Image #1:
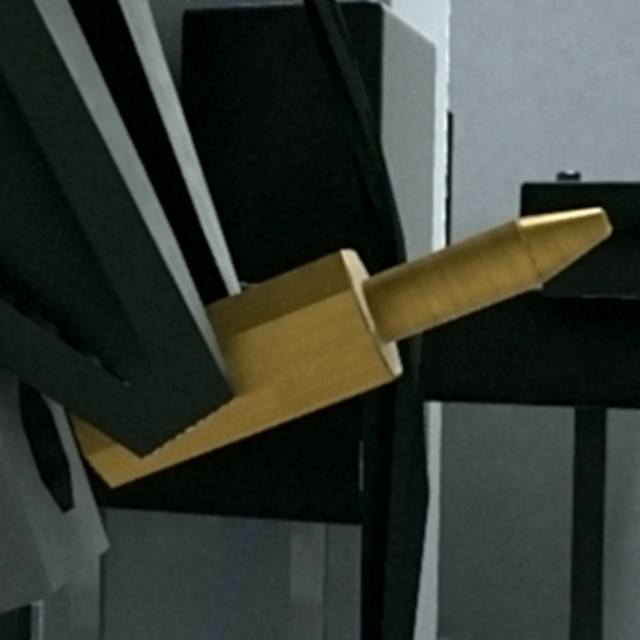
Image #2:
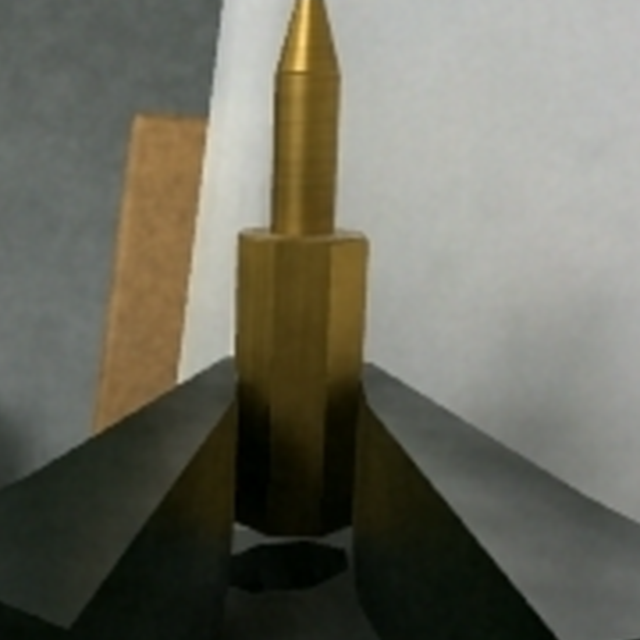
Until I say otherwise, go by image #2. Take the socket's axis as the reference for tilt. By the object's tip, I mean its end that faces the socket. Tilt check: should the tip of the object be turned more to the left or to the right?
right

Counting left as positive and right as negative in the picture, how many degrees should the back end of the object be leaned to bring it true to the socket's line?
8°

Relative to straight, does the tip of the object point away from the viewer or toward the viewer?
away

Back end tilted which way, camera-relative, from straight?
Toward the camera.

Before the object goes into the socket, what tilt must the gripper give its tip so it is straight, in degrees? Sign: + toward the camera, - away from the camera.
+3°

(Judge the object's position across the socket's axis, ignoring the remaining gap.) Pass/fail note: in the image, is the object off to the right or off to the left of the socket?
Off to the right

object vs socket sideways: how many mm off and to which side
1.6 mm, right

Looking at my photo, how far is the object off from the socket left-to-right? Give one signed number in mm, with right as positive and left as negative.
+1.6 mm
